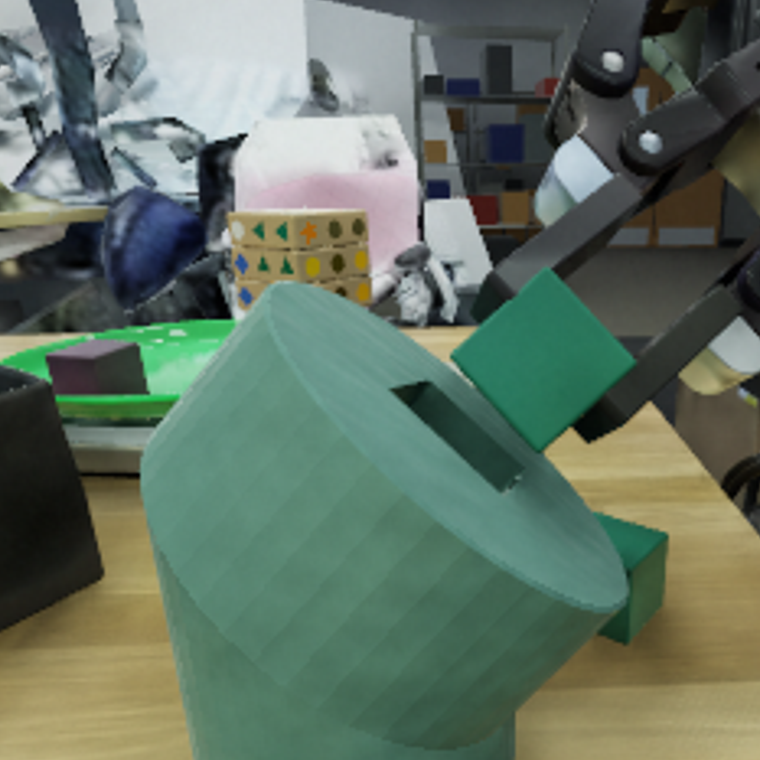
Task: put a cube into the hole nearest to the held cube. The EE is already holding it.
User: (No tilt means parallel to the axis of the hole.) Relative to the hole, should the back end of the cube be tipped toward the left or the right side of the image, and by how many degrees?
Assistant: Toward the left side, 6 degrees

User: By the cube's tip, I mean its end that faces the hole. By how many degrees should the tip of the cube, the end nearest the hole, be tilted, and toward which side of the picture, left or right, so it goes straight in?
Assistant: 6° to the right

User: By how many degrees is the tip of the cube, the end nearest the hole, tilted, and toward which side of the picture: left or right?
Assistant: 6° to the left

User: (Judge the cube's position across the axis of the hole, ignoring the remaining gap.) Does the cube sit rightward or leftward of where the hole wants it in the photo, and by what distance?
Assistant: Rightward, 2 mm

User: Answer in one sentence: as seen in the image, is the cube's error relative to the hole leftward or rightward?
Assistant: Its error is rightward.

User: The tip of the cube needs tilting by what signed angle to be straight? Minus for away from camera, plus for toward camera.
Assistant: -11°

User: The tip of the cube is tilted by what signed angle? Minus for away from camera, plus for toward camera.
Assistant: +11°
